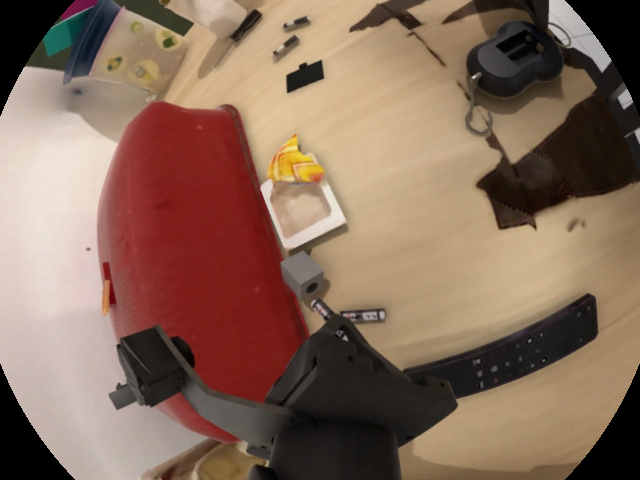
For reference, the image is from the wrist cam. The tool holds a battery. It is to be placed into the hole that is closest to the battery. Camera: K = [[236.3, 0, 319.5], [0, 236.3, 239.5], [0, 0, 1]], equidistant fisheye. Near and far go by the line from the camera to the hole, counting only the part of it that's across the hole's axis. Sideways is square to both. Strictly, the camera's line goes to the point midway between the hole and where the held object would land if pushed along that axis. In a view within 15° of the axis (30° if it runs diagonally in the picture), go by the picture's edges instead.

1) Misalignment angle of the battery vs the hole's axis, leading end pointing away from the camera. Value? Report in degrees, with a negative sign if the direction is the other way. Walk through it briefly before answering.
If it were straight, the battery would be seen about 64° from end-on
It's seen about 64° from end-on
Its tail end leans 64 - 64 = 0°
Answer: 0
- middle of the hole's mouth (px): (312, 287)
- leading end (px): (314, 300)
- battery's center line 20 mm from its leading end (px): (330, 317)
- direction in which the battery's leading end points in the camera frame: [-0.62, -0.53, 0.58]
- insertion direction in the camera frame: [-0.62, -0.53, 0.58]
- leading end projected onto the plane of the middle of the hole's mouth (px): (305, 291)
